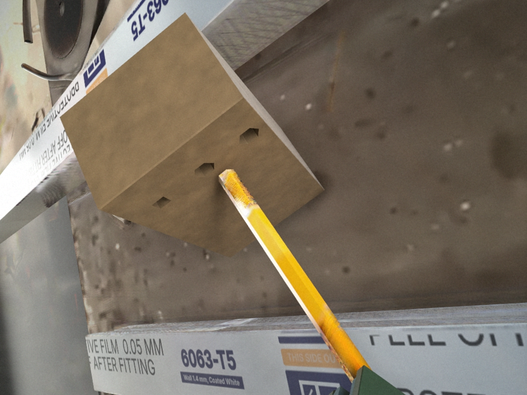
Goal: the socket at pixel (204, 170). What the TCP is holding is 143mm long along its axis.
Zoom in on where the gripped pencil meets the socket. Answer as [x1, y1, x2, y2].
[180, 140, 280, 240]
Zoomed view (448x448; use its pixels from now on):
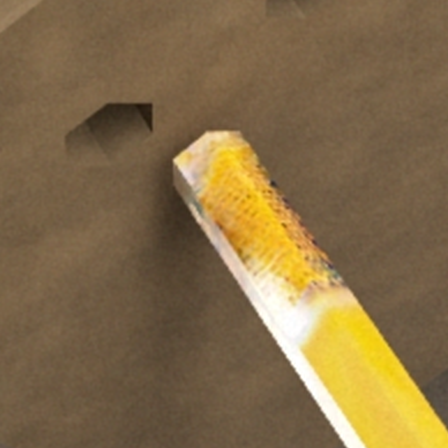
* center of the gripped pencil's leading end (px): (206, 158)
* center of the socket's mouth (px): (109, 135)
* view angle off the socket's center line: 58°
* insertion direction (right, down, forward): [-0.48, -0.76, 0.43]
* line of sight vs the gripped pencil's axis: 59°
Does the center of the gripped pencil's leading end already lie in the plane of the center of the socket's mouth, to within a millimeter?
no
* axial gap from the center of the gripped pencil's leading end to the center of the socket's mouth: 3 mm
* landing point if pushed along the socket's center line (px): (190, 132)
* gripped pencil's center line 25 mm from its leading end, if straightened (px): (330, 364)
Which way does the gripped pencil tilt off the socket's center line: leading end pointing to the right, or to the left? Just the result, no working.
left
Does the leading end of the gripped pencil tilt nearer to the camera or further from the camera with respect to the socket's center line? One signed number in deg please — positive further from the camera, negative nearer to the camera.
1
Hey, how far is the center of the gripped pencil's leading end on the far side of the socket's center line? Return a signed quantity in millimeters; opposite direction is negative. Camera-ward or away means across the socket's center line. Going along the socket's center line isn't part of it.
7
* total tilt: 3°
